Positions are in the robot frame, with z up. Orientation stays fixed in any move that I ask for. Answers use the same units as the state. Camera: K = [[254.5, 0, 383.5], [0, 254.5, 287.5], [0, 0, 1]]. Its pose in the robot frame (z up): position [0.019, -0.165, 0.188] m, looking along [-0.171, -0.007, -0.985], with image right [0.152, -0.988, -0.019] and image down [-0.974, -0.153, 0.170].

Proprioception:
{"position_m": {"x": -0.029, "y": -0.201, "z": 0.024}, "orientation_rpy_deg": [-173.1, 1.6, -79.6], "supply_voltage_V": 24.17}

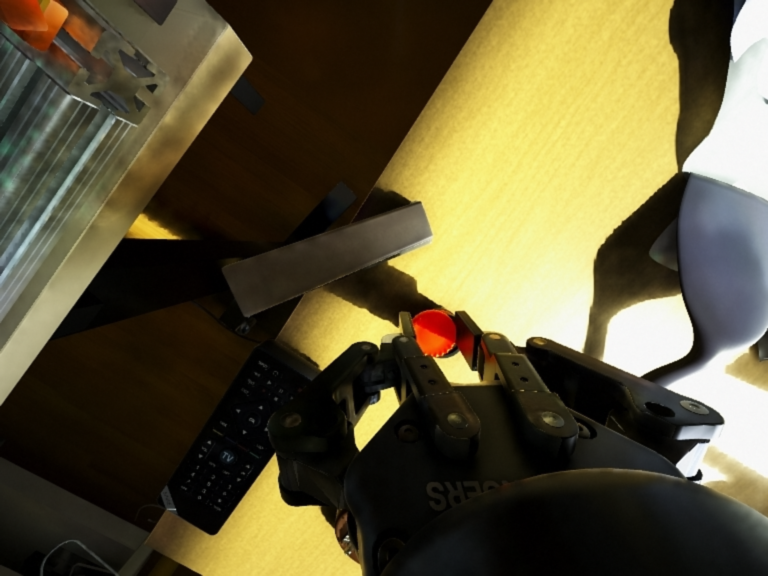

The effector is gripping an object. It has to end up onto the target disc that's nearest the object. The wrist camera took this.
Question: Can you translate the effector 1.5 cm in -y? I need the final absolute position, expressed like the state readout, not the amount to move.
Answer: {"x": -0.029, "y": -0.216, "z": 0.024}
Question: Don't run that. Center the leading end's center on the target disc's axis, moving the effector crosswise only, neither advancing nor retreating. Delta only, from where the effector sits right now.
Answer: {"x": -0.003, "y": -0.009, "z": 0.000}
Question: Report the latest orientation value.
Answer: [-173.1, 1.6, -79.6]
